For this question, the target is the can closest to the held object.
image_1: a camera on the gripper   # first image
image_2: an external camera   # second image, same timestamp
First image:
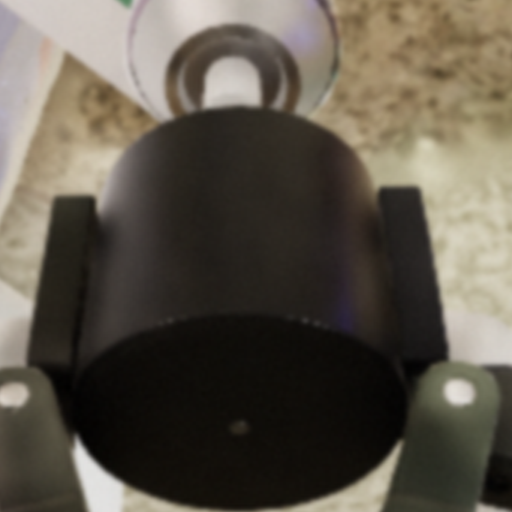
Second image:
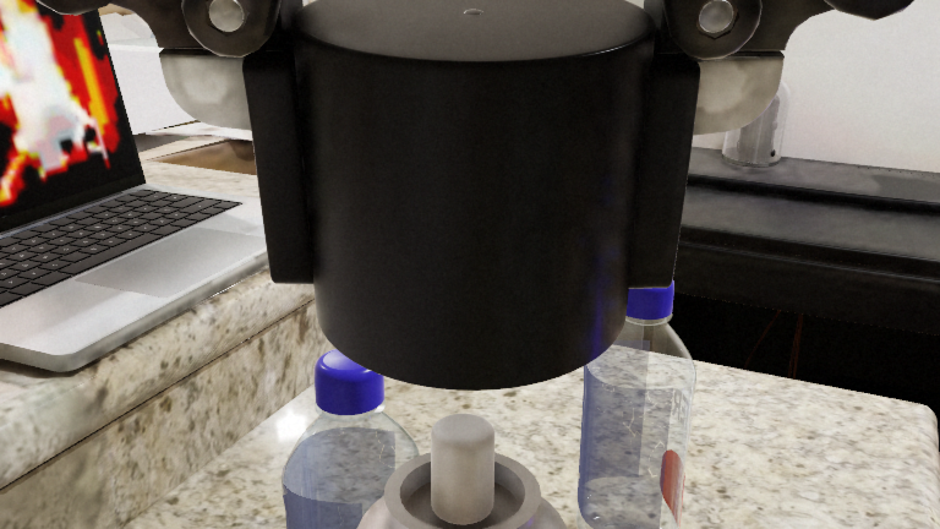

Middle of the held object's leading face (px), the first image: (239, 218)
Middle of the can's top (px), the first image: (231, 117)
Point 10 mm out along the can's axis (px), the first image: (231, 141)
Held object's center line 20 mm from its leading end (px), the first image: (239, 297)
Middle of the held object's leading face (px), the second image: (471, 299)
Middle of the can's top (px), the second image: (462, 426)
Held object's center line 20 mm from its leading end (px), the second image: (471, 190)
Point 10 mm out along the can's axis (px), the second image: (462, 378)
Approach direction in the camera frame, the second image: [-0.01, 0.94, 0.35]
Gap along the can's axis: 28.1 mm
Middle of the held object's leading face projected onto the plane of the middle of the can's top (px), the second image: (470, 444)
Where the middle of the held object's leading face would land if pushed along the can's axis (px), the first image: (239, 143)
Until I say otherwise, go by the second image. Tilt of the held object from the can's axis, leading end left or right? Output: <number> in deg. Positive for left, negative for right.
0
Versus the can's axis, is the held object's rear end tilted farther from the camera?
No
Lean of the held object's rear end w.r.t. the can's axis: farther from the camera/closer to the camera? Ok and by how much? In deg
8° closer
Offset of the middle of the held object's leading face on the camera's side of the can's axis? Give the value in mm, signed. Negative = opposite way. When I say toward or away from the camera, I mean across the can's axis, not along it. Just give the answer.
6.2
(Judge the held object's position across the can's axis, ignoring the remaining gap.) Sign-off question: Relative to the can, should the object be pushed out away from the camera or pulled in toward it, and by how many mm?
Out away from the camera, 6.2 mm
